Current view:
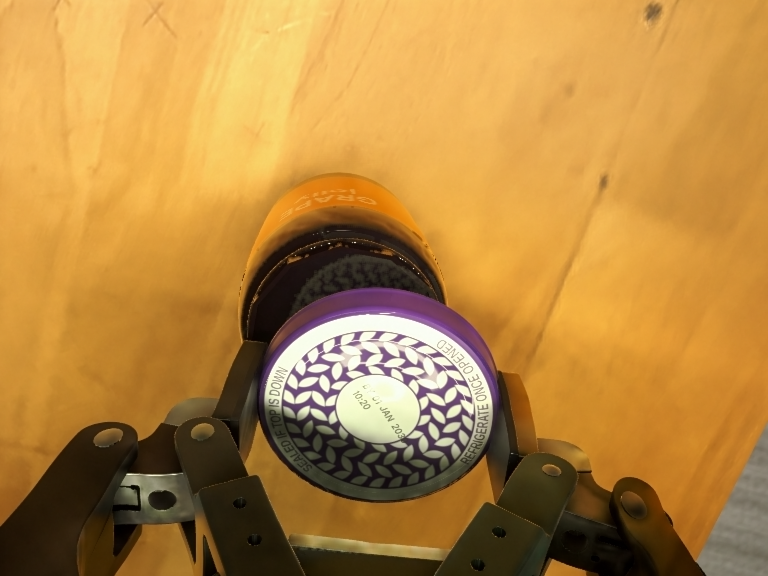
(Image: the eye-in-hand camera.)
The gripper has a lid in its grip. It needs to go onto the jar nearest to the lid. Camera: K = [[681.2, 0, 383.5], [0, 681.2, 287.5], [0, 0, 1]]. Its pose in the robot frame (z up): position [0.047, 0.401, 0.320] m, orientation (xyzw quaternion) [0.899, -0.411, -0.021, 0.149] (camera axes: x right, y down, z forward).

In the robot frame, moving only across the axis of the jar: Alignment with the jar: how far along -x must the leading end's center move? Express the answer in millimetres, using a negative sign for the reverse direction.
-0.6
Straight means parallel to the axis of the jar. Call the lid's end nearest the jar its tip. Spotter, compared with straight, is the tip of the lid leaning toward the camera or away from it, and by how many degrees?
Toward the camera, 10.2°
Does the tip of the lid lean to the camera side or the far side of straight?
It leans to the camera side, by 10.2°.
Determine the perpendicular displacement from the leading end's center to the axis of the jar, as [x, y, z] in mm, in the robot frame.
[0.6, 11.9, 0.0]
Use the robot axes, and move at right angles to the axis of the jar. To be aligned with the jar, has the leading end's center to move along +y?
yes
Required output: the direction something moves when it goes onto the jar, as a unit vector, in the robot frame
[0.00, 0.00, -1.00]
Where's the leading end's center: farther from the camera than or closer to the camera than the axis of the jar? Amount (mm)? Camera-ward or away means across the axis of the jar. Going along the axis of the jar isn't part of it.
9.3 mm farther
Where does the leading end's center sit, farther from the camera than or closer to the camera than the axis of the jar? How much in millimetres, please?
9.3 mm farther
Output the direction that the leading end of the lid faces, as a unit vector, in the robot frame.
[0.22, 0.04, -0.97]
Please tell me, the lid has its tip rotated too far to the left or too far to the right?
Too far to the right.
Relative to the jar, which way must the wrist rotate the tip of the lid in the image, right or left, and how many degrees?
Left, 8.3 degrees
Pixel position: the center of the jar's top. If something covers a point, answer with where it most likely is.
[346, 344]
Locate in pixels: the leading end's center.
[379, 391]
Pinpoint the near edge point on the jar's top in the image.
[333, 247]
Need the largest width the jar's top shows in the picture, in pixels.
200
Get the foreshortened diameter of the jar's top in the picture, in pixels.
184
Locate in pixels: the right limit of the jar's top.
[445, 330]
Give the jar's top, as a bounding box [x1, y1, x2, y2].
[246, 248, 445, 433]
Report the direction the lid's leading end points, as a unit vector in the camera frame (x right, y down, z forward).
[0.04, -0.46, 0.89]
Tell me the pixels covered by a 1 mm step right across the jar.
3.3
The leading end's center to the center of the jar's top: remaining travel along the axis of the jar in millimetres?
15.9 mm
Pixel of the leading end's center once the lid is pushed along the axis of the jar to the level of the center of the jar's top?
[375, 369]
